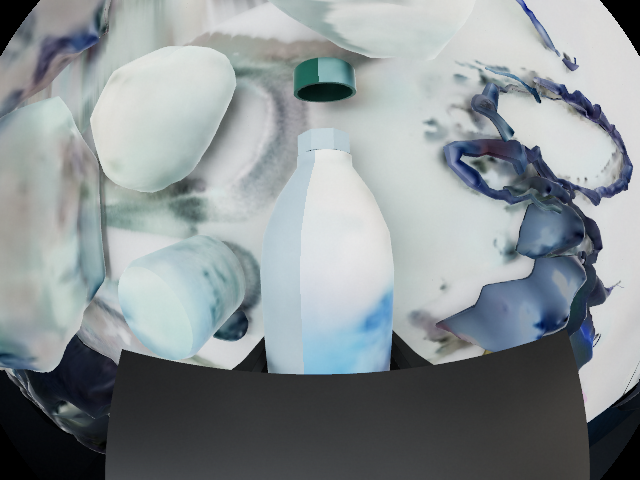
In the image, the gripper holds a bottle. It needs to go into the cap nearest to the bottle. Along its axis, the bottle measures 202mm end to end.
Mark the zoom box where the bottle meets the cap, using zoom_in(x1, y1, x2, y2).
zoom_in(170, 10, 500, 340)
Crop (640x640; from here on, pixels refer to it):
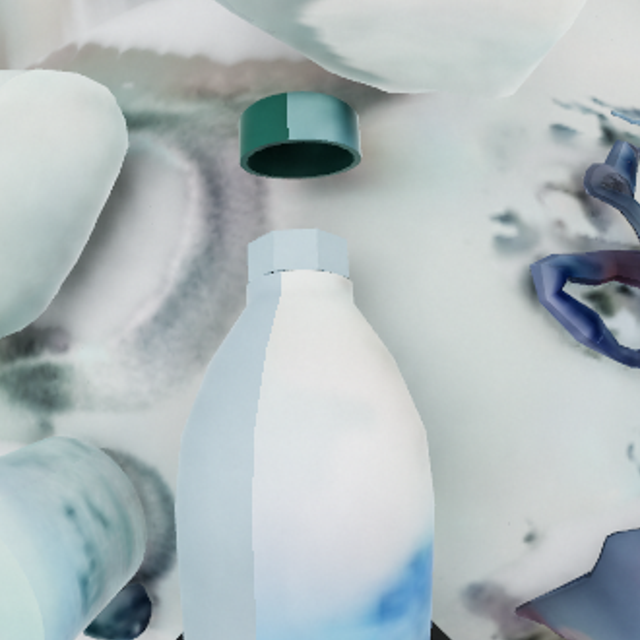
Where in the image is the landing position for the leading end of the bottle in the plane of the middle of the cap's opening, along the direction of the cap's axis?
(294, 165)
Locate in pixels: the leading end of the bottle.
(298, 248)
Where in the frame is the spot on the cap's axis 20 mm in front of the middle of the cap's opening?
(303, 227)
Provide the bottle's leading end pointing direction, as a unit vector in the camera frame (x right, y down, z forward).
[-0.02, -1.00, -0.02]
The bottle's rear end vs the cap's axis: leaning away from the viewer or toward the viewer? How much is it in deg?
Toward, 12°
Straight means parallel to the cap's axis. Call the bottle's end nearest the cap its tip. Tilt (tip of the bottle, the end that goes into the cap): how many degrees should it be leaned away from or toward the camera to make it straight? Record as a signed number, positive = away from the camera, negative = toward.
-12°
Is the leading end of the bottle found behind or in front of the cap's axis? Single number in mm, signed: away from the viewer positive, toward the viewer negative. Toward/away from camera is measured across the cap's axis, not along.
+3.0
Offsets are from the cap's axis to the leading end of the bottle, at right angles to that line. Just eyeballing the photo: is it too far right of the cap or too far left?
It's too far left.
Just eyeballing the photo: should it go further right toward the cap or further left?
It should go further right.
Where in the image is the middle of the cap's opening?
(300, 161)
